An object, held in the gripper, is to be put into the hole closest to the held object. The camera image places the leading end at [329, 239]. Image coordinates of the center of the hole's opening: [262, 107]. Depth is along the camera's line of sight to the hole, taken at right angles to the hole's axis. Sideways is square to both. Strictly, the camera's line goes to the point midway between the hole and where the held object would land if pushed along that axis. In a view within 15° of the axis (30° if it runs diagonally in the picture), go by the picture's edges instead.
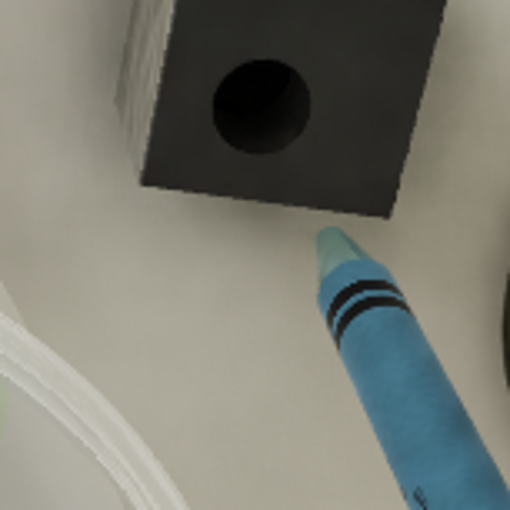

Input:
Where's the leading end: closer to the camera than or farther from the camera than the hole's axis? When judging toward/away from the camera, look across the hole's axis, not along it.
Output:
Farther

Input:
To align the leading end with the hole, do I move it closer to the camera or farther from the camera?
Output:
Closer

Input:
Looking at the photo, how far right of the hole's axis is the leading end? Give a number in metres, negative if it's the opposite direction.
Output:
0.0003

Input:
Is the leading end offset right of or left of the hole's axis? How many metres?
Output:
Right, 0.0003 m
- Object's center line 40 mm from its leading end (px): [430, 443]
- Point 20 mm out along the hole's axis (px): [295, 177]
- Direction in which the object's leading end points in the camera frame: [-0.22, -0.47, 0.85]
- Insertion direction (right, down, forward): [-0.22, -0.47, 0.86]
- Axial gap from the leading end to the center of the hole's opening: 0.0225 m
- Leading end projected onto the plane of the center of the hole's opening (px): [288, 156]
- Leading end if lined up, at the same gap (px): [300, 187]
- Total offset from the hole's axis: 0.0067 m
